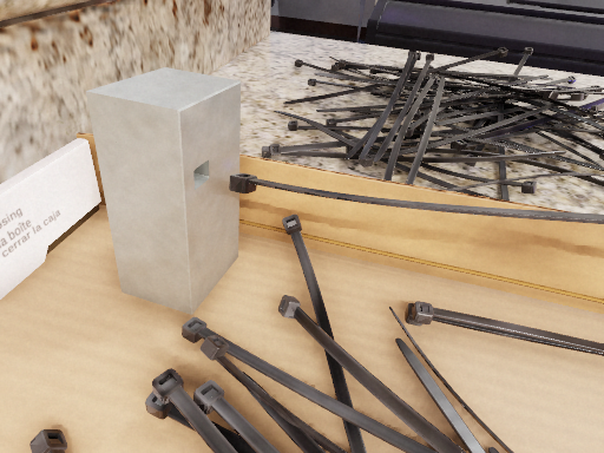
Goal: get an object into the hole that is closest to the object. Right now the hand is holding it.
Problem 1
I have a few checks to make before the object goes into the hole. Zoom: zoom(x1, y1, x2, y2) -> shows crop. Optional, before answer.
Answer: zoom(170, 100, 350, 280)
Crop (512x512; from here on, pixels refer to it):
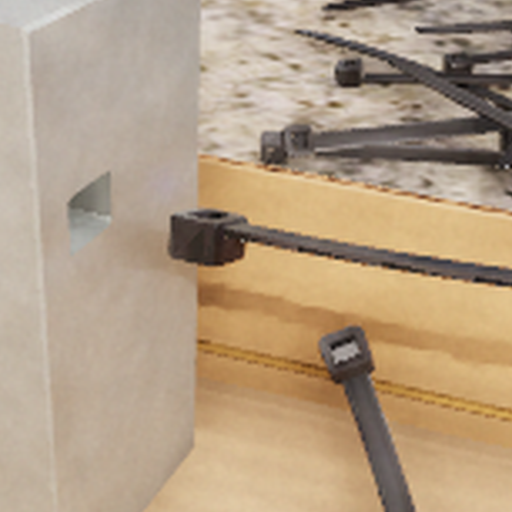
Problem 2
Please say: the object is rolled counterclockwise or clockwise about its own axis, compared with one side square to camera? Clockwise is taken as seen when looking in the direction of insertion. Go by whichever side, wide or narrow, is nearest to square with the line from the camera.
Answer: counterclockwise
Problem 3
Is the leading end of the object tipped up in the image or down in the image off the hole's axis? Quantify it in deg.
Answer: 5° down
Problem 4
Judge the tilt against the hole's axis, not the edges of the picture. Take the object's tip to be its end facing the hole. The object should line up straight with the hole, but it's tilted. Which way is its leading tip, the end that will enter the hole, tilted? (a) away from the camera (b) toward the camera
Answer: a
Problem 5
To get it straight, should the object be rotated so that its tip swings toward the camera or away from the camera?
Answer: Toward the camera
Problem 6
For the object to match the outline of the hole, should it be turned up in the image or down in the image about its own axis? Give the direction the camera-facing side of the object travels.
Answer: down
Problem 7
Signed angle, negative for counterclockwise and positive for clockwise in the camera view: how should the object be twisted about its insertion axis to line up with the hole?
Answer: -14°
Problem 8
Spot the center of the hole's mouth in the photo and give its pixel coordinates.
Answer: [90, 212]
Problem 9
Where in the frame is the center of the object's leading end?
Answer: [178, 231]
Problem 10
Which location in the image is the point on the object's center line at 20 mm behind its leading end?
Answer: [339, 252]
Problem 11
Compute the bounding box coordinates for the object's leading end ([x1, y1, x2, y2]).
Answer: [163, 205, 193, 258]
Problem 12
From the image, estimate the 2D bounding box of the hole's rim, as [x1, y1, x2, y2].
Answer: [67, 168, 112, 257]
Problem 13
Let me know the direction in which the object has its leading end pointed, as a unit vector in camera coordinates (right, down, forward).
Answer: [-0.94, -0.15, 0.29]
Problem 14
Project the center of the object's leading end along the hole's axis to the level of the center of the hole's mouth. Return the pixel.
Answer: [91, 210]
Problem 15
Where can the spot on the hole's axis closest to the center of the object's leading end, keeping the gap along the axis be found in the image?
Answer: [177, 233]
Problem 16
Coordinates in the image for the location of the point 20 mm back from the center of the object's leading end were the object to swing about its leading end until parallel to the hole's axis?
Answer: [340, 269]
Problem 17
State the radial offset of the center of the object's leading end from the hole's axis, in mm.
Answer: 0.3
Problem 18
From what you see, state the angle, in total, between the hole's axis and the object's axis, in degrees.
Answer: 7
